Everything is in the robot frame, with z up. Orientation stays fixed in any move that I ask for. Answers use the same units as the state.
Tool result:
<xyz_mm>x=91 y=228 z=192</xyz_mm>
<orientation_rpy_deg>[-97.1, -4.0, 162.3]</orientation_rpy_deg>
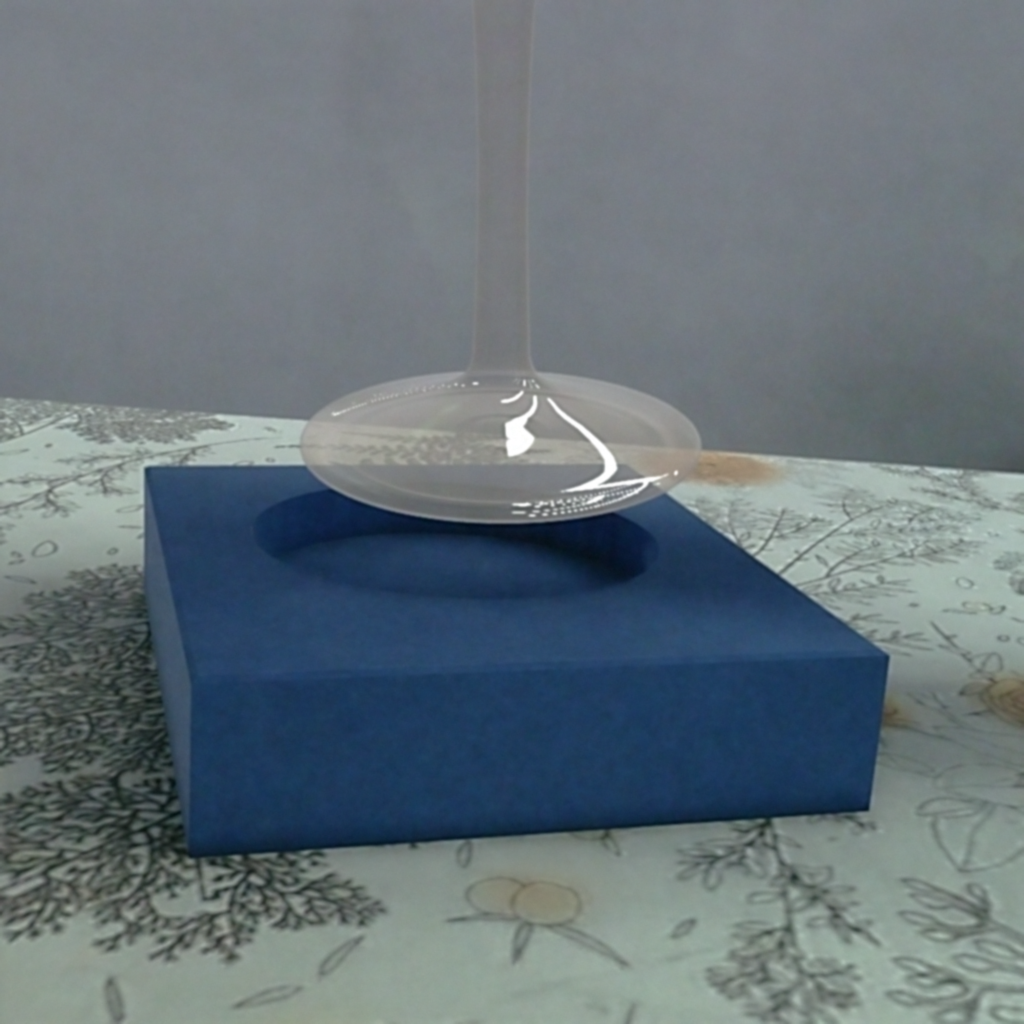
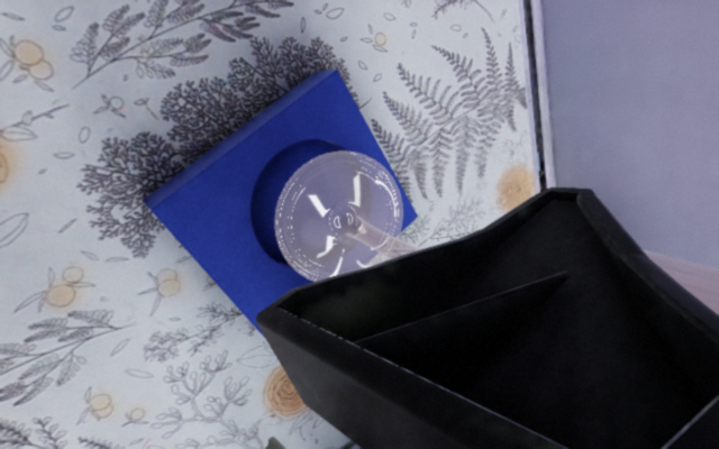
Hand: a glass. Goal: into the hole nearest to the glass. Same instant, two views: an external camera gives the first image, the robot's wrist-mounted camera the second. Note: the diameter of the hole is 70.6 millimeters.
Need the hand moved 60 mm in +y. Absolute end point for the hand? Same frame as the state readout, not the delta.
x=91 y=288 z=192
